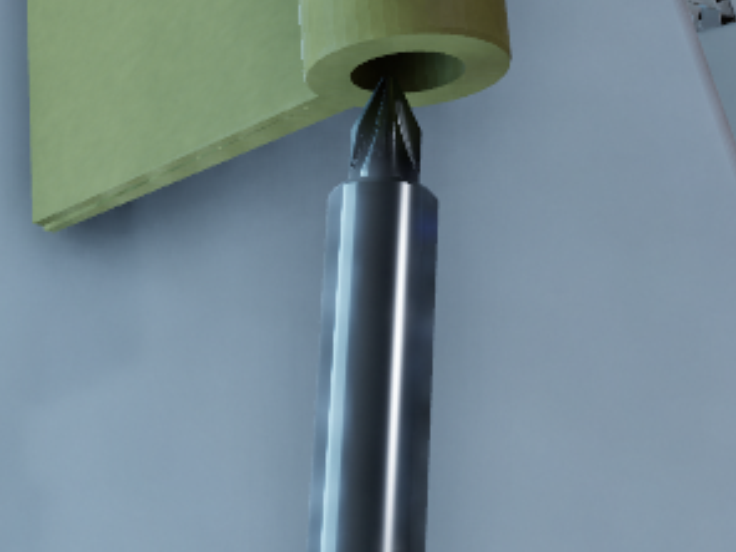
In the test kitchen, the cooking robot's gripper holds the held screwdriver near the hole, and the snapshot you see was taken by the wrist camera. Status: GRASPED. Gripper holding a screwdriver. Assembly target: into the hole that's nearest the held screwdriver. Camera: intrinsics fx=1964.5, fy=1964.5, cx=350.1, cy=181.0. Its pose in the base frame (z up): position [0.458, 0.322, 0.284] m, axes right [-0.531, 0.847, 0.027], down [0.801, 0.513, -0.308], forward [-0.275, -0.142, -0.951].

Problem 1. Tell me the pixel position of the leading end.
(389, 77)

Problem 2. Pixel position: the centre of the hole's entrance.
(407, 72)

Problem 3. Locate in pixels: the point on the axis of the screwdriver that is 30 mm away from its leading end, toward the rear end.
(372, 412)

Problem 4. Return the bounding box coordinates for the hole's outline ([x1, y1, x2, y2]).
[349, 51, 465, 93]

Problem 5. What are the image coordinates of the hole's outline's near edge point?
(406, 51)

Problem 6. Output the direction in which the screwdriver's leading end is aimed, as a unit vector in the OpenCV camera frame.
[0.05, -0.92, 0.38]

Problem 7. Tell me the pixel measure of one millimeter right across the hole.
11.5

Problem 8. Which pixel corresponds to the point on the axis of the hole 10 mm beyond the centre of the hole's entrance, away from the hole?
(417, 182)

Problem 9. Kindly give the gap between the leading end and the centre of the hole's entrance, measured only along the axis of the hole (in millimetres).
0.2 mm

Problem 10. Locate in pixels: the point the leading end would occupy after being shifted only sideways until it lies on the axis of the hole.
(408, 74)

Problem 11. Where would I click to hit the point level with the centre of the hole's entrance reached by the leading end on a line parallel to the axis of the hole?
(389, 75)

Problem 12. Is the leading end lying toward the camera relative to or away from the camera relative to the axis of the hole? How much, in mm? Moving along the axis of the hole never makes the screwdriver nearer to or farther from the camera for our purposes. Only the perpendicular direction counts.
away, 0.3 mm

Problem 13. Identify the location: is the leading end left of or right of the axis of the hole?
left

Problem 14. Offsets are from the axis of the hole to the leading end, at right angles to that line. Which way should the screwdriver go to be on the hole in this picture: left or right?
right

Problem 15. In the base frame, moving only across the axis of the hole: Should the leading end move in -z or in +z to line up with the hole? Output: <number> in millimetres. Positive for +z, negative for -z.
0.4

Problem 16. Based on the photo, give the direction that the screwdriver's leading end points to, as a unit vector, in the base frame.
[-0.87, -0.48, -0.07]

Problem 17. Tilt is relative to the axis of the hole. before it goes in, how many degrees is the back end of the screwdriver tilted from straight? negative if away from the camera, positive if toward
+5°

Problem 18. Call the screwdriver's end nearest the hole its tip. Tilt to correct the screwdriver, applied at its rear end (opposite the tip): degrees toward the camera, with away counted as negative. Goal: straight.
-5°

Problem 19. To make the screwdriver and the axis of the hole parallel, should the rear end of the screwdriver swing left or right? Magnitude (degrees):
right, 7°

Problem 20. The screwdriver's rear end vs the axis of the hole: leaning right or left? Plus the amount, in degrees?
left, 7°

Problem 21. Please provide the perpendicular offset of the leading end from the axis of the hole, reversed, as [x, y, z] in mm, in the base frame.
[-1.0, 1.3, 0.4]
